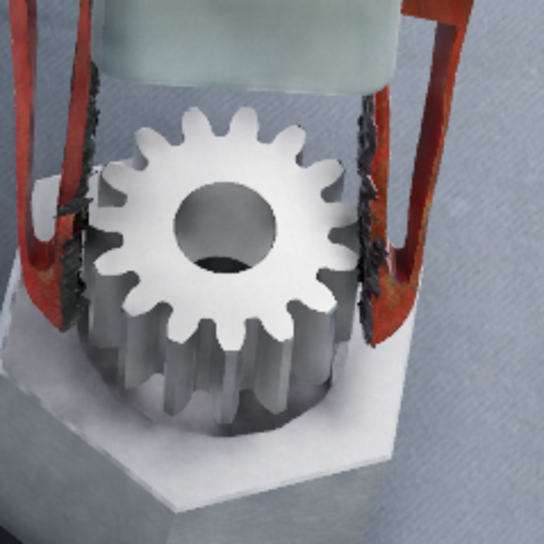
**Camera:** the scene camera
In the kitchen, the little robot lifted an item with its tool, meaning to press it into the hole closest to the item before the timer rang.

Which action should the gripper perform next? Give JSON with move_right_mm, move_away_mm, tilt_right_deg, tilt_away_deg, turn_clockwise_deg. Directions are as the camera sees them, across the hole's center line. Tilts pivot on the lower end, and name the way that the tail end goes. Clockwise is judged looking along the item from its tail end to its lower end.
{"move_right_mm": -0.3, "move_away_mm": -0.5, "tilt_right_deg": 5, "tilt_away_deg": 7, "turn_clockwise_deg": 0}
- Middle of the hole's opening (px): (212, 316)
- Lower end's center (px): (218, 301)
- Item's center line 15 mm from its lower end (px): (222, 257)
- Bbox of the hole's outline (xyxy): [74, 199, 349, 437]
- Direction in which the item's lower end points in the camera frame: [0.02, 0.48, 0.88]
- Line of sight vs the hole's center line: 33°
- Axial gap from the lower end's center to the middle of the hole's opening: 4 mm
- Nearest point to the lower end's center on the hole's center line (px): (216, 303)
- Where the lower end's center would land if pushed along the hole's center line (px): (214, 314)
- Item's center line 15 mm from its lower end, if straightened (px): (234, 249)
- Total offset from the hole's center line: 1 mm
